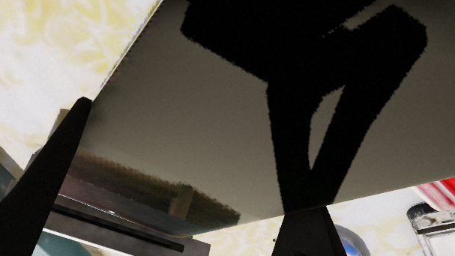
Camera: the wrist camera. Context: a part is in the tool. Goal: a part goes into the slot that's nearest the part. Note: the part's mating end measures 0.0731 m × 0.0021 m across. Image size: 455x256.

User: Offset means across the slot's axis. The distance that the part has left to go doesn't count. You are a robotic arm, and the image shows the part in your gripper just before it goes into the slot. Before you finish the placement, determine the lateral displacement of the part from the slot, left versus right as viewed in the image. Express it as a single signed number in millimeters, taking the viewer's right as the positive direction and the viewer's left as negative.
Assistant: -3 mm
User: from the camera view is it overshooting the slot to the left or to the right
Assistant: to the left
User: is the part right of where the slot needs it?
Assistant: no
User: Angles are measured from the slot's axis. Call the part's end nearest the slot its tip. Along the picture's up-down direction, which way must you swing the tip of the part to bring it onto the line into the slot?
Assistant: Upward
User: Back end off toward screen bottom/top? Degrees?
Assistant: Toward screen top, 4°
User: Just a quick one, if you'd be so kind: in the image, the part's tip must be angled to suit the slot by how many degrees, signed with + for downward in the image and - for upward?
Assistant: -4°
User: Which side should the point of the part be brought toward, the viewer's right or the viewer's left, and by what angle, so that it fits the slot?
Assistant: The viewer's right, 8°
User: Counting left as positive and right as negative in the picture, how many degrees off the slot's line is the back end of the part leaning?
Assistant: -8°
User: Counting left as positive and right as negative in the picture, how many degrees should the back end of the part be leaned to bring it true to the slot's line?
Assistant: 8°
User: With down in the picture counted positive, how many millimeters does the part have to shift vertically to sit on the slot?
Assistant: 6 mm
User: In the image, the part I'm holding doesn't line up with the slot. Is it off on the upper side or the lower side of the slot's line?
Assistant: upper
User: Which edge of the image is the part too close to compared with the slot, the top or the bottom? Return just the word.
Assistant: top
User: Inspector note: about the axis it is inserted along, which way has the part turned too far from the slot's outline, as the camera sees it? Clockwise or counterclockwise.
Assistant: clockwise
